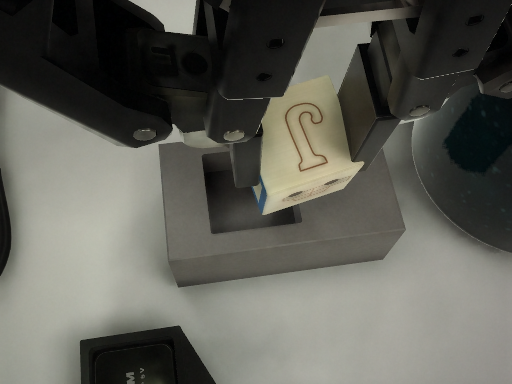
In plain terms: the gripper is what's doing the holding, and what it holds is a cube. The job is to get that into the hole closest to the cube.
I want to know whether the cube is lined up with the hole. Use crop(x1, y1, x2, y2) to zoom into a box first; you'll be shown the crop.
crop(200, 60, 450, 310)
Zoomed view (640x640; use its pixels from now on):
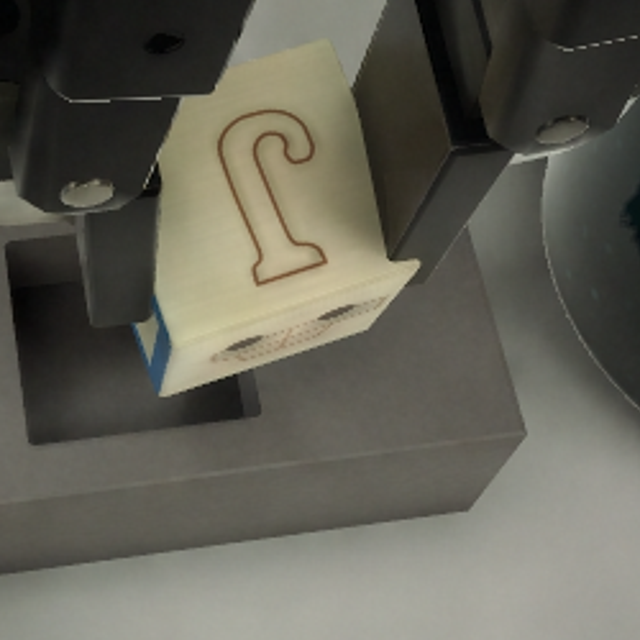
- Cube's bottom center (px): (226, 262)
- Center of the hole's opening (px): (129, 326)
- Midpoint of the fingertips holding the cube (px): (242, 225)
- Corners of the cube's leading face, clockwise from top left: (85, 195), (292, 131), (370, 329), (157, 400)
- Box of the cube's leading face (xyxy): [85, 131, 370, 400]
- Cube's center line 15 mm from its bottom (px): (239, 227)
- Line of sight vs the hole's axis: 26°
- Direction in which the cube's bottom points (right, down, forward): [-0.04, 0.23, 0.97]
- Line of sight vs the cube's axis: 18°
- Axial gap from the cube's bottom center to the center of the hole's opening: 14.1 mm
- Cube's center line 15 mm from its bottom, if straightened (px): (236, 203)
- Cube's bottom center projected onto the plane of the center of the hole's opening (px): (218, 309)
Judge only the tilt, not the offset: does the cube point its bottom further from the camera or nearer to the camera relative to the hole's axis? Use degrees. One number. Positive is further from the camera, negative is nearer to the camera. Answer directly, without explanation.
12
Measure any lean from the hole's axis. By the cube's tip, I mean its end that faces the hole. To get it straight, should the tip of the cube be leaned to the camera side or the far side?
Lean it 12° to the camera side.
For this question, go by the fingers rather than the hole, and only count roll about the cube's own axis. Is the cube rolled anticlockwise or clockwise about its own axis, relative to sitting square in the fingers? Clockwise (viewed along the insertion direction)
Anticlockwise
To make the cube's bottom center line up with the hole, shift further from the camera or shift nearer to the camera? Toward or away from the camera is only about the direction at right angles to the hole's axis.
Nearer
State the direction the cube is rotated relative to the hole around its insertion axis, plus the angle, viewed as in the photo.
counterclockwise, 11°
